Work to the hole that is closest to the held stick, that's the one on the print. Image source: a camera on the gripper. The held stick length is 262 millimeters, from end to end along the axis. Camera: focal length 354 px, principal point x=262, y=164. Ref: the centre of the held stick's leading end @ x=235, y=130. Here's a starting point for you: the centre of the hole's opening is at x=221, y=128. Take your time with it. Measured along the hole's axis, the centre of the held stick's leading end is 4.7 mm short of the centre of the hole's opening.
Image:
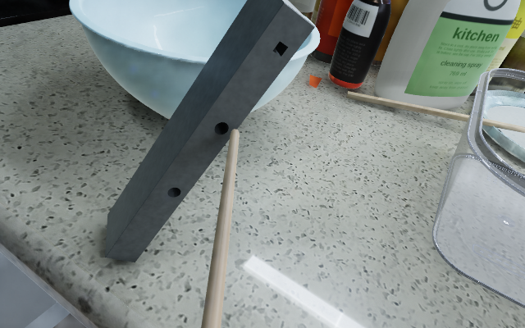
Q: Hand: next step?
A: Swing the held stick's tail end 21 degrees right and 12 degrees toward the camera, pivoting on its leading end. Move the held stick 5.1 mm left. Then slide it straight in.
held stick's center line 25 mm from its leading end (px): x=228, y=183
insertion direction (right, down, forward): [-0.27, -0.64, 0.72]
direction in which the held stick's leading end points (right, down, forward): [0.05, -0.84, 0.55]
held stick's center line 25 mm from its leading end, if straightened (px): x=250, y=170
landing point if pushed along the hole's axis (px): x=232, y=123
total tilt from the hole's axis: 24 degrees
